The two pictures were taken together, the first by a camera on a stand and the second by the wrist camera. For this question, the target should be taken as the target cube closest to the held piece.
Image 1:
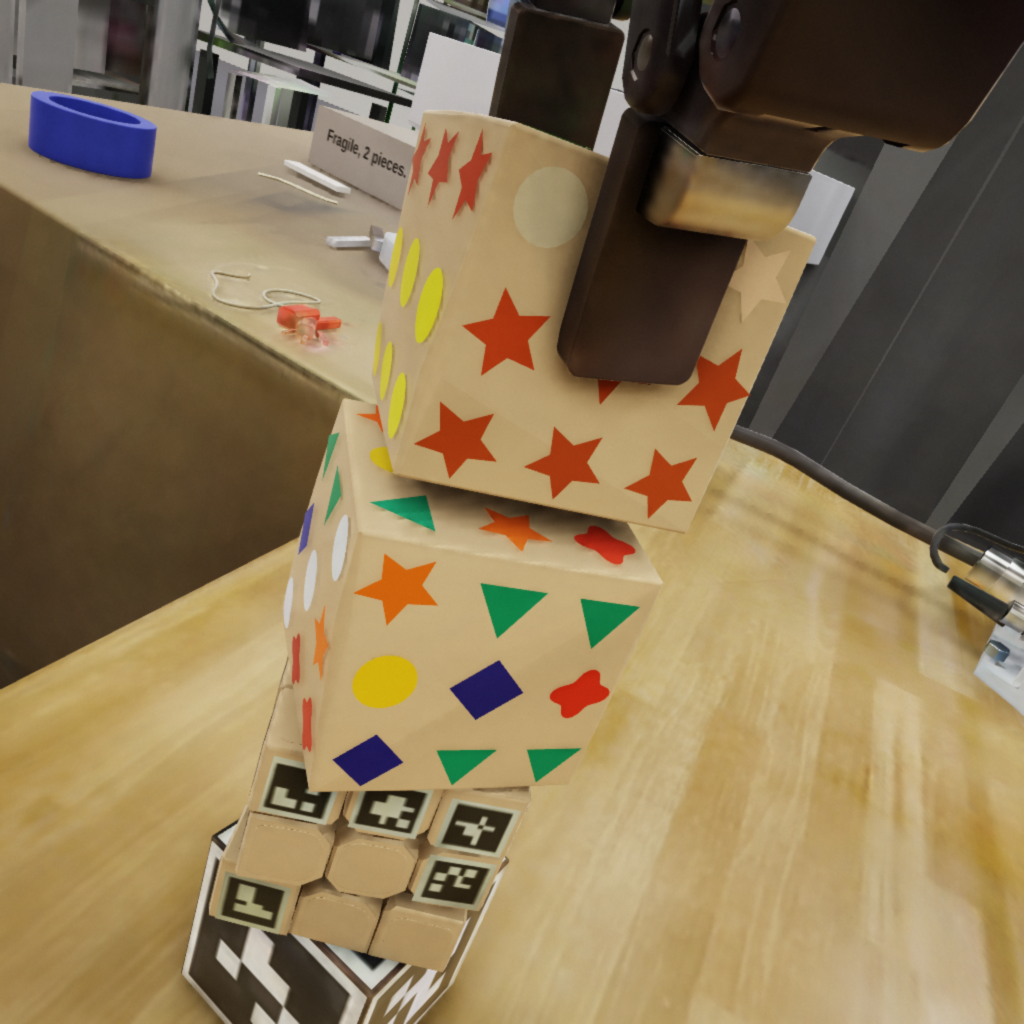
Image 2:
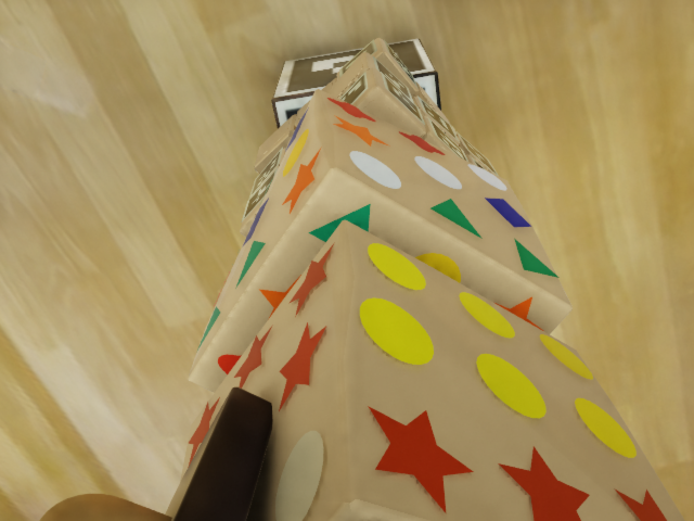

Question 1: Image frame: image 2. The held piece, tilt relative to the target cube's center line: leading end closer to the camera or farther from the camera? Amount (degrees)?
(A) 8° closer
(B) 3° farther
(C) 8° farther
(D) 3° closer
D
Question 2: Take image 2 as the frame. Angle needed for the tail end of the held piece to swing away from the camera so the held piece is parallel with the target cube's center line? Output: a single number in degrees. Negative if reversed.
-3
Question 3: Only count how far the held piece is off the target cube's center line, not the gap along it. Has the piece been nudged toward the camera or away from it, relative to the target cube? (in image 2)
Away from it
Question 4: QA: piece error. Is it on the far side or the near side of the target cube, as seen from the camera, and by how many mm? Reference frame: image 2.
Far side, 5 mm
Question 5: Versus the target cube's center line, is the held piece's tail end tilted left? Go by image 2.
No
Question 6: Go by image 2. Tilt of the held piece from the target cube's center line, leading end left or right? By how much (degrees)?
3° left
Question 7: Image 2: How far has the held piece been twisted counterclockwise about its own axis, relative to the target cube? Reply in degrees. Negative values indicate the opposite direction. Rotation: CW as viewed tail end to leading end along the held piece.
-1
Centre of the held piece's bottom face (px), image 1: (513,451)
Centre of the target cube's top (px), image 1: (492,477)
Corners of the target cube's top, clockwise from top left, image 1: (344,392), (580,443), (668,579), (360,529)
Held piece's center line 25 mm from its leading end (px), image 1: (552,332)
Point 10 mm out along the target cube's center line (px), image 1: (508,433)
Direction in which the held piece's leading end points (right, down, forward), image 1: [-0.30, 0.88, 0.36]
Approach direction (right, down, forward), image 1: [-0.31, 0.85, 0.43]
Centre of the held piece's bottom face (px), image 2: (381,385)
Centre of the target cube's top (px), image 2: (374,349)
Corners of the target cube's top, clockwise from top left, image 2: (328,165), (577,312), (409,487), (184,384)
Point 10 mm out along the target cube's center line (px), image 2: (377,382)
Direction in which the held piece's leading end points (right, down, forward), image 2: [-0.07, -0.53, 0.85]
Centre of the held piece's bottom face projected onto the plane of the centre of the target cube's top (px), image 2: (380,370)
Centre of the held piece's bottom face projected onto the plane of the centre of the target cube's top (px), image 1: (505,472)
